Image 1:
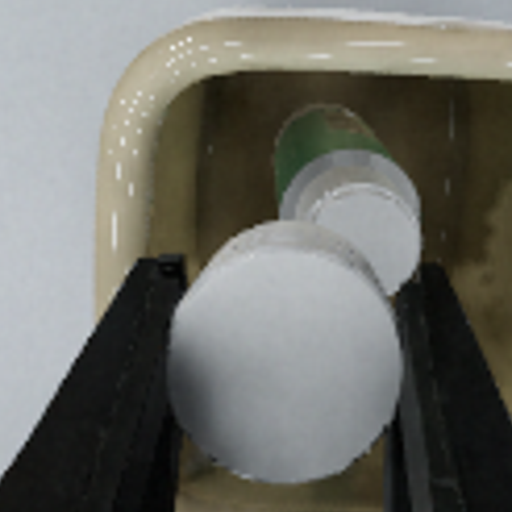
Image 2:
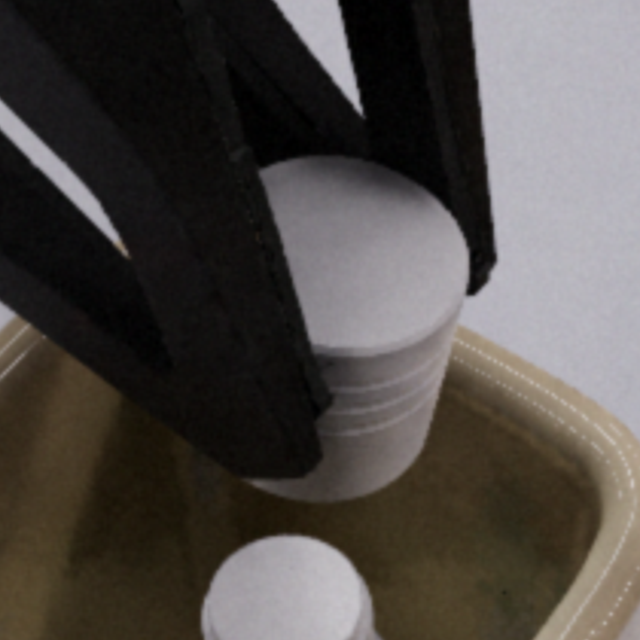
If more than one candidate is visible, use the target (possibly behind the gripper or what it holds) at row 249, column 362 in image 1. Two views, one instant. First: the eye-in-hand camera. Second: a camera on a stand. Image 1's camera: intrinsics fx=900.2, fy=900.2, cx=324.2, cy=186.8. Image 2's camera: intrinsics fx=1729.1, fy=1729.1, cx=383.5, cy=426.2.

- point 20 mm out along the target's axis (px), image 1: (379, 290)
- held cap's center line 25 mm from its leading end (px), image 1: (284, 367)
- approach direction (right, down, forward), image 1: [-0.07, -0.20, 0.98]
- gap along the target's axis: 20.2 mm
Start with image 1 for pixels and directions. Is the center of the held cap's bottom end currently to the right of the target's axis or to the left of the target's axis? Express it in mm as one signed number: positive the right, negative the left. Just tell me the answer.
-12.2
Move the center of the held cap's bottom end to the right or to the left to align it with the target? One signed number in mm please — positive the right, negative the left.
+12.2
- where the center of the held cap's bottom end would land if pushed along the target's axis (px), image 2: (320, 513)
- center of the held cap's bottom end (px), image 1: (289, 315)
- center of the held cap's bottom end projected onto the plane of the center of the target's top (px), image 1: (285, 269)
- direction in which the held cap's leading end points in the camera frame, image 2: [-0.13, 0.59, 0.80]
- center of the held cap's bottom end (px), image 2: (313, 405)
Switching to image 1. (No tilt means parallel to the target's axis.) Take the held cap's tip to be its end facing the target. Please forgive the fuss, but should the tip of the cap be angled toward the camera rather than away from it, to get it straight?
Yes
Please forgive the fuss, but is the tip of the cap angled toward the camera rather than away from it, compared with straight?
No
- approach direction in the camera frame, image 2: [0.01, 0.61, 0.79]
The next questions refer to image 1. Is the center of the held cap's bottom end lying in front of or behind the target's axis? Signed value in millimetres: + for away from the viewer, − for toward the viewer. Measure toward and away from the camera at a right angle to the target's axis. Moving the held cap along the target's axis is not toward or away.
+0.3
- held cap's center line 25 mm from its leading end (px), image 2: (339, 248)
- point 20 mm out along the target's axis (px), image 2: (275, 495)
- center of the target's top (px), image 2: (285, 599)
